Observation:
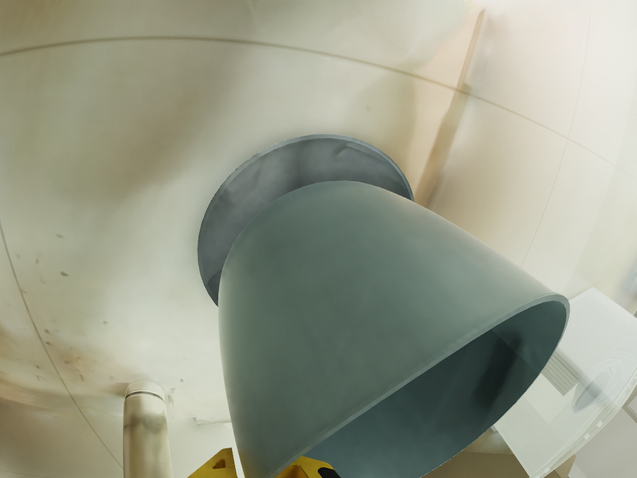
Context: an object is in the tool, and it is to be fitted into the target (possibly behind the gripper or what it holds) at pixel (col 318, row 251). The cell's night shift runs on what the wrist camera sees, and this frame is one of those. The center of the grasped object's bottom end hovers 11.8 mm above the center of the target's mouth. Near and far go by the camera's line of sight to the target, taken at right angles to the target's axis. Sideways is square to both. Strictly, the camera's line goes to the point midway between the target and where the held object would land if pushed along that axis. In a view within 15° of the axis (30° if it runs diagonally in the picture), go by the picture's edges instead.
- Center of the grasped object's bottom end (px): (323,277)
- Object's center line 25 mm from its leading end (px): (337,297)
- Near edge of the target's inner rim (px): (258,157)
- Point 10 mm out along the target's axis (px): (323,258)
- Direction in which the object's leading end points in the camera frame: [-0.36, -0.48, 0.80]
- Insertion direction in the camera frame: [-0.35, -0.47, 0.81]
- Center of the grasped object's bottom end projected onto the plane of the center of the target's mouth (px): (318,268)
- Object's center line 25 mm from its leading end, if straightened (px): (336,297)
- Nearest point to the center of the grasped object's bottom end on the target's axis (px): (324,259)
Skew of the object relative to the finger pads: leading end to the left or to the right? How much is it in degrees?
1.5° left
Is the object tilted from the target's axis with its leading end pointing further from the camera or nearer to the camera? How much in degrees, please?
1.0° nearer
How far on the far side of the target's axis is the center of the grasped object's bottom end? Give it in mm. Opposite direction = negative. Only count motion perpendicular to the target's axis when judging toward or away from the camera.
+14
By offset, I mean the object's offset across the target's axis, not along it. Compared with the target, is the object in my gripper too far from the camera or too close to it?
It's too far from the camera.
